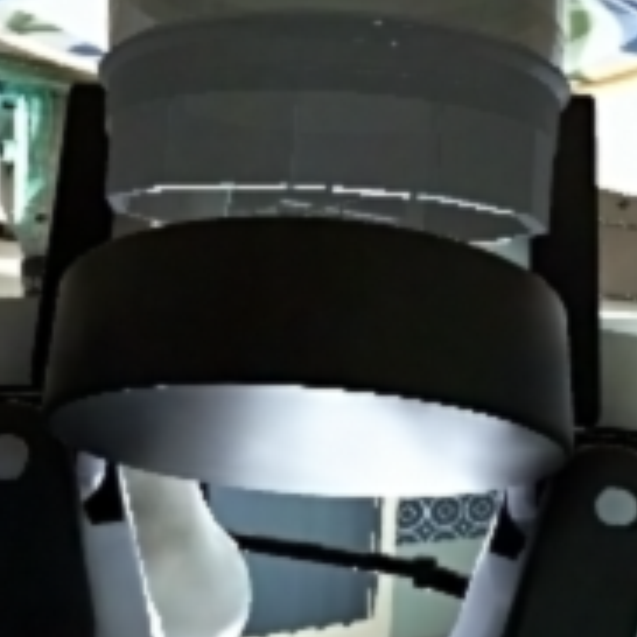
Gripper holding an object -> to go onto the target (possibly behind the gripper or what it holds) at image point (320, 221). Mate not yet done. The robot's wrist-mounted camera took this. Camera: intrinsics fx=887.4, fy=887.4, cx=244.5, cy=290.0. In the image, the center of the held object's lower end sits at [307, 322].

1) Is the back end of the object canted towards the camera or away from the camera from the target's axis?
towards

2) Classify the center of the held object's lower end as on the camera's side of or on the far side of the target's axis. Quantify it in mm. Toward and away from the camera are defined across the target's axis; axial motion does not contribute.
Unclear from this view: probably between 6.0 mm to the camera's side and 7.0 mm to the far side. I'd look again from closer, or from another side.

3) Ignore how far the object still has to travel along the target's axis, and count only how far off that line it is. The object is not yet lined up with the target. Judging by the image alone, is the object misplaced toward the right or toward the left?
Toward the left
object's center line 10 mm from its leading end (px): [301, 417]
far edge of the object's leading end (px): [303, 389]
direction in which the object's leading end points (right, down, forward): [0.09, -0.92, 0.37]
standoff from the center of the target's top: 10.5 mm
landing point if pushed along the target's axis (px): [313, 222]
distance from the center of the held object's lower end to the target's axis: 0.9 mm
